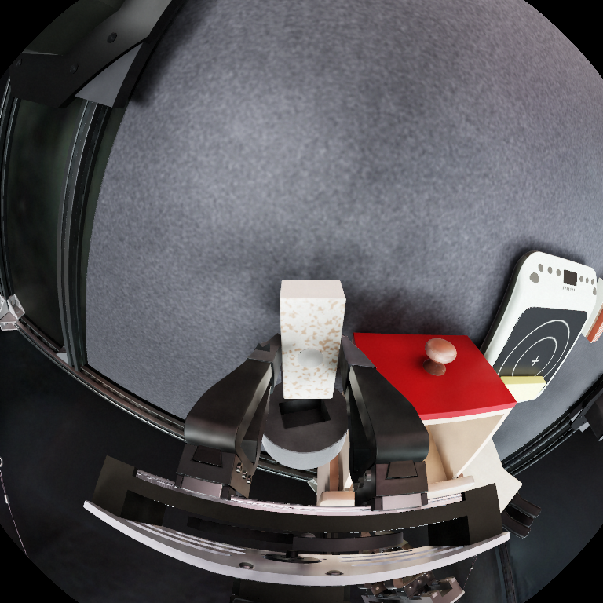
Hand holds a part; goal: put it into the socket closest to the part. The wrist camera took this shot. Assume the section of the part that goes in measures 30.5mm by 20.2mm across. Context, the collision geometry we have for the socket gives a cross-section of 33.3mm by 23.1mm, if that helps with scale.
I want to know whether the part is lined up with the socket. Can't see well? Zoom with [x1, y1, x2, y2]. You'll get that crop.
[160, 210, 400, 450]
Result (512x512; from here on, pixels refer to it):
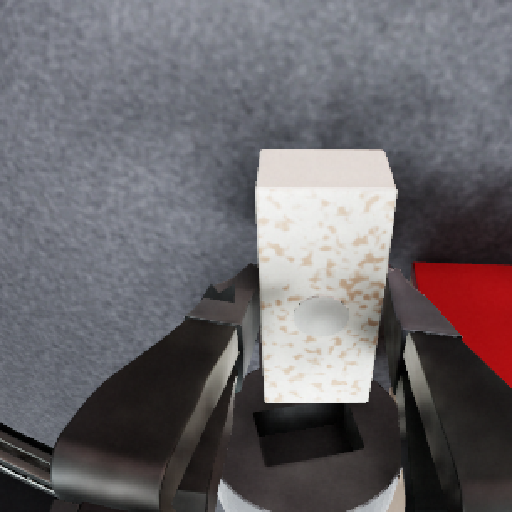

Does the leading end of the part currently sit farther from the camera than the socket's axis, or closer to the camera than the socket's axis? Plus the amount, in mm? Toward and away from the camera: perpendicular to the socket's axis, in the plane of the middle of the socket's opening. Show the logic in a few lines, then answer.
Leading end at (315, 378), socket at (307, 430)
Gap along the axis ≈ 24.8 mm
Pushed straight in, it lands at (313, 424)
Its miss has a component of 6.7 px farther from the camera
Scale that way ≈ 2.37 px/mm
Offset = 6.7 / 2.37 = 2.8 mm
So: farther, 2.8 mm

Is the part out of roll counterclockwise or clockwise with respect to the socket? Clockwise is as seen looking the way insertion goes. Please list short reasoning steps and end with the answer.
Across its leading end, its midline runs from (265, 378) to (365, 378)
Matched to the socket, that would run from (266, 386) to (362, 370)
So it's rolled about 12° clockwise
So: clockwise

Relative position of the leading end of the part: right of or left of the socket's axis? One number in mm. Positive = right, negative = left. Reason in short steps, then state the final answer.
Leading end at (315, 378), socket at (307, 430)
Gap along the axis ≈ 24.8 mm
Pushed straight in, it lands at (313, 424)
Its miss has a component of 5.0 px right
Scale that way ≈ 2.98 px/mm
Offset = 5.0 / 2.98 = 1.7 mm
So: 1.7

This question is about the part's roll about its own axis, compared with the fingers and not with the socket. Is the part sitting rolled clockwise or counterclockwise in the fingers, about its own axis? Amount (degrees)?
counterclockwise, 5°

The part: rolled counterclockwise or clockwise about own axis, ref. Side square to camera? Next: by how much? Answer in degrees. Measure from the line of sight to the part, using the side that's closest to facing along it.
counterclockwise, 4°
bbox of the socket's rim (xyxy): [252, 396, 365, 467]
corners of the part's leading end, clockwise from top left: (266, 354), (362, 354), (368, 403), (264, 404)
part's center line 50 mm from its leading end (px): (321, 248)
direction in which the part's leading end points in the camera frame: [-0.01, 0.86, 0.51]
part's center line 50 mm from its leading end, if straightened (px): (322, 249)
